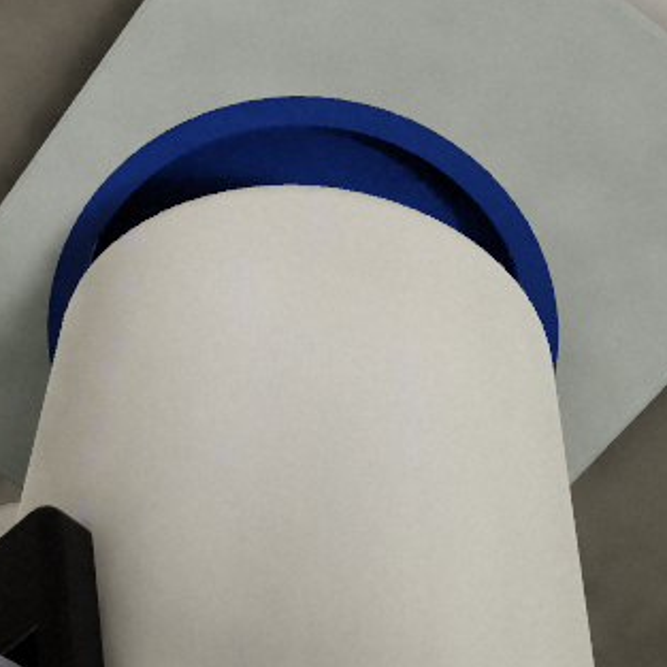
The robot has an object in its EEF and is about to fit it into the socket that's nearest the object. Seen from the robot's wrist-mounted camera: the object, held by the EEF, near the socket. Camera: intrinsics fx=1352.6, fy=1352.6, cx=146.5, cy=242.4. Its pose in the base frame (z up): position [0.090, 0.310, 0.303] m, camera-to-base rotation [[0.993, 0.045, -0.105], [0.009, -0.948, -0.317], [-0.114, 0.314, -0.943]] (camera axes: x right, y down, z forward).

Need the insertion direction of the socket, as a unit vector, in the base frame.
[0.00, 0.00, -1.00]
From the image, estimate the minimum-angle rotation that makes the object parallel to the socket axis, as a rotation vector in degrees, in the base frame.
[-22, 2, 0]
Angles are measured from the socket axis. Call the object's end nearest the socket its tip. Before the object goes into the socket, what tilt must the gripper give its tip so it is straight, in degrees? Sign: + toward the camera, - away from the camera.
-22°
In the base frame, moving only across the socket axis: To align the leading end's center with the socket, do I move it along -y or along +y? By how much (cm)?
-y, 0.45 cm
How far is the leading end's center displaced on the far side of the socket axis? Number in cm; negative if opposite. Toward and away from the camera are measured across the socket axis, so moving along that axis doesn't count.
-0.45
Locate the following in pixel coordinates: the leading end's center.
[300, 360]
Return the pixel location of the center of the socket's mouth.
[297, 345]
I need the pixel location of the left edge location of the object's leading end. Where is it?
[75, 346]
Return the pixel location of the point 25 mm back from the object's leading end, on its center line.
[291, 470]
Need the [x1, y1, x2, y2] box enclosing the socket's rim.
[75, 125, 529, 543]
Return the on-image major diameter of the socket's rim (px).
454 px
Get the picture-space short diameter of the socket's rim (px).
416 px
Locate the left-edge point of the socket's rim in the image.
[74, 338]
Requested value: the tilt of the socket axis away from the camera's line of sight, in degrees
23°
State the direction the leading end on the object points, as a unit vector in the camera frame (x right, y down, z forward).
[0.15, -0.65, 0.75]
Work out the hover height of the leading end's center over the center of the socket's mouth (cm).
1.78 cm
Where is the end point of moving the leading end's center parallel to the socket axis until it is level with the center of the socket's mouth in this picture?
[301, 322]
